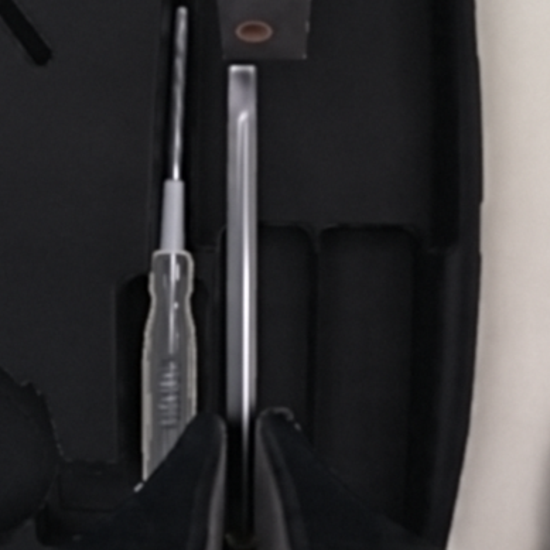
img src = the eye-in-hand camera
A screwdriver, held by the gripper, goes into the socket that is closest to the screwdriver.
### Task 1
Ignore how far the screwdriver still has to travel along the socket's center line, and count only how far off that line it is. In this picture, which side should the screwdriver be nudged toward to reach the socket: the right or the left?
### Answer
It should be nudged toward the right.
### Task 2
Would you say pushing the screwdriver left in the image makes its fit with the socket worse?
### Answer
Yes
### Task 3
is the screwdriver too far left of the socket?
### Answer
yes
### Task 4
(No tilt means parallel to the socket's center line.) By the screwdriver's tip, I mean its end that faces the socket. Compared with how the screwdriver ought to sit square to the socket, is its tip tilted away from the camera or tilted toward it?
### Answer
Toward it
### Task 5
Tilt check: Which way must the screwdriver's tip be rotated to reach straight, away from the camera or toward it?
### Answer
The tip must be rotated 10° away from the camera.
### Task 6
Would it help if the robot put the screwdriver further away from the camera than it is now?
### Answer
No
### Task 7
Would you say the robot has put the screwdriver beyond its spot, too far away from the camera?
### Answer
Yes
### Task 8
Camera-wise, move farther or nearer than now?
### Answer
Nearer
